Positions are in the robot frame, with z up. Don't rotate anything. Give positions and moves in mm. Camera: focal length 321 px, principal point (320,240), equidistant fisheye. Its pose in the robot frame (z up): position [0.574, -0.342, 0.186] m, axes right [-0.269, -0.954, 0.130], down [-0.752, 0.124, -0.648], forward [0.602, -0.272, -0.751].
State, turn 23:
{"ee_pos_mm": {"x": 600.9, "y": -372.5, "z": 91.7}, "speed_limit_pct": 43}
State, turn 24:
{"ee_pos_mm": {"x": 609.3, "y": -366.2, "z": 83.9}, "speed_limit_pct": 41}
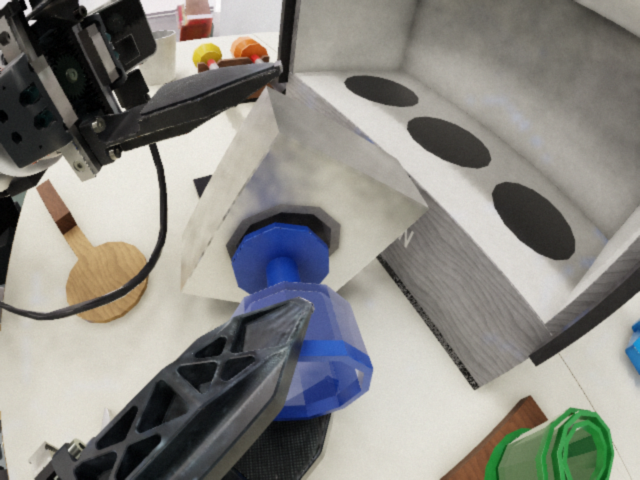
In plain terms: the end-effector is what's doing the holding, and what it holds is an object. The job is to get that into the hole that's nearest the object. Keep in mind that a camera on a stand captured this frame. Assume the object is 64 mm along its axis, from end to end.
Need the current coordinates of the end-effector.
{"x": 609.3, "y": -366.2, "z": 83.9}
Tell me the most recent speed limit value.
41%
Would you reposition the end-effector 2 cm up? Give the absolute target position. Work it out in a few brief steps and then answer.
Now at {"x": 609.3, "y": -366.2, "z": 83.9}
Move by {"x": 0.0, "y": 0.0, "z": 20.0}
x: 609.3 + 0.0 = 609.3
y: -366.2 + 0.0 = -366.2
z: 83.9 + 20.0 = 103.9
Answer: {"x": 609.3, "y": -366.2, "z": 103.9}
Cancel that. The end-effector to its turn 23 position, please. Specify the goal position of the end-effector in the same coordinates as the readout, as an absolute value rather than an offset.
{"x": 600.9, "y": -372.5, "z": 91.7}
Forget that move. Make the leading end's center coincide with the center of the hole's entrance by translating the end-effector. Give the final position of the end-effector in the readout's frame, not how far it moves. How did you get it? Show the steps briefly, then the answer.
Now at {"x": 609.3, "y": -366.2, "z": 83.9}
Move by {"x": 7.7, "y": -3.4, "z": 1.7}
x: 609.3 + 7.7 = 617.0
y: -366.2 - 3.4 = -369.6
z: 83.9 + 1.7 = 85.6
Answer: {"x": 617.0, "y": -369.6, "z": 85.6}
